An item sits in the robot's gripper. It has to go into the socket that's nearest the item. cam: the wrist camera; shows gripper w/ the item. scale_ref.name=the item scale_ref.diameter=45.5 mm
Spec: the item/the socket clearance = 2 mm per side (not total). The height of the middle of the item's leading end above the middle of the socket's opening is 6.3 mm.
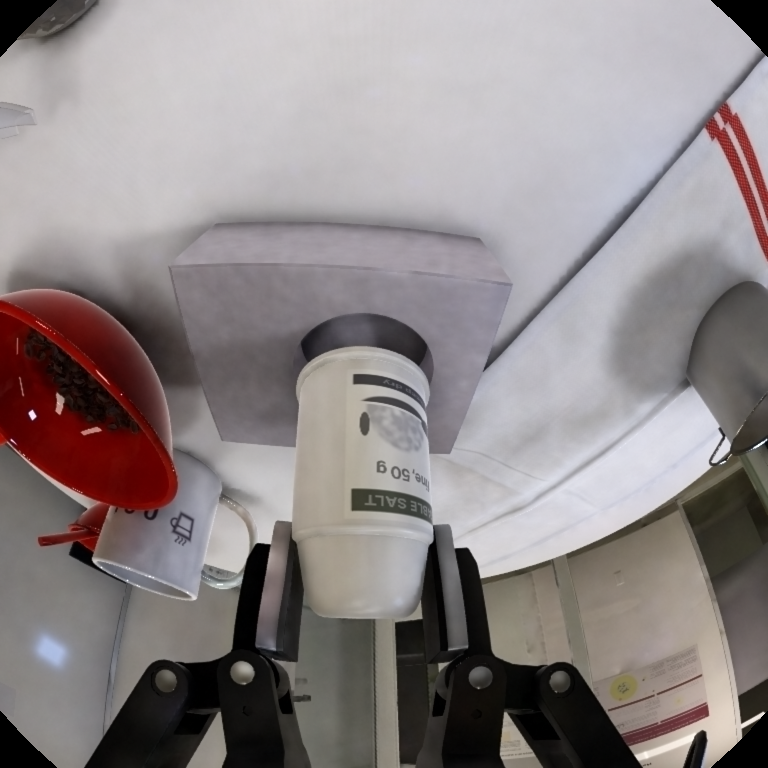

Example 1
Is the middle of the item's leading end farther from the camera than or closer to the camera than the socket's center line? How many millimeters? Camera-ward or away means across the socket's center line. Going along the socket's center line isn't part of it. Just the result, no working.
3.1 mm farther
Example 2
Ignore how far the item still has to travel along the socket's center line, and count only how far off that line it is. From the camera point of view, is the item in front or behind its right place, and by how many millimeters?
Behind, 3.1 mm
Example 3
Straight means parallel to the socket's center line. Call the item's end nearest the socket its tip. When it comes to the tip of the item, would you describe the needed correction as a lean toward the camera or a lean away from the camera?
Away
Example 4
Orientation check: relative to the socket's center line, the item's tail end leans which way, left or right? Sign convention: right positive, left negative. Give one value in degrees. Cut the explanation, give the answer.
0
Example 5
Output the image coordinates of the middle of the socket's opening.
(363,373)
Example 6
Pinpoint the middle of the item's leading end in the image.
(362,392)
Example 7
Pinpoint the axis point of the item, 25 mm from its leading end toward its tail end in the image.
(360,458)
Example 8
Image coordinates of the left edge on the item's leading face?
(297,390)
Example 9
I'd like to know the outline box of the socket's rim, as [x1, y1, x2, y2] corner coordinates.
[293, 313, 433, 419]
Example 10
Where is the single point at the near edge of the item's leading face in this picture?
(364,345)
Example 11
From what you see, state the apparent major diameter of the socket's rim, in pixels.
140
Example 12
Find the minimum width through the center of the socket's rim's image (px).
106
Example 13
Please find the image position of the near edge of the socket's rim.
(365,313)
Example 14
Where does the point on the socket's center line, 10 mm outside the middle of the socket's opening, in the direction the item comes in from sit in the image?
(362,393)
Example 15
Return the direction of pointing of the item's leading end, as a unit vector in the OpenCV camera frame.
[-0.01, -0.78, 0.63]
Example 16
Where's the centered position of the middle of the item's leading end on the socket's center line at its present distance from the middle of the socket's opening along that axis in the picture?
(362,386)
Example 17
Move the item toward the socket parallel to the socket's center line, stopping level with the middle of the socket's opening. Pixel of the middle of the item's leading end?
(363,380)
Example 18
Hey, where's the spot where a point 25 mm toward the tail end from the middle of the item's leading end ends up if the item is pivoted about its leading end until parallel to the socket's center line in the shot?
(361,452)
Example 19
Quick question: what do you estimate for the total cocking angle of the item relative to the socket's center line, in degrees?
8
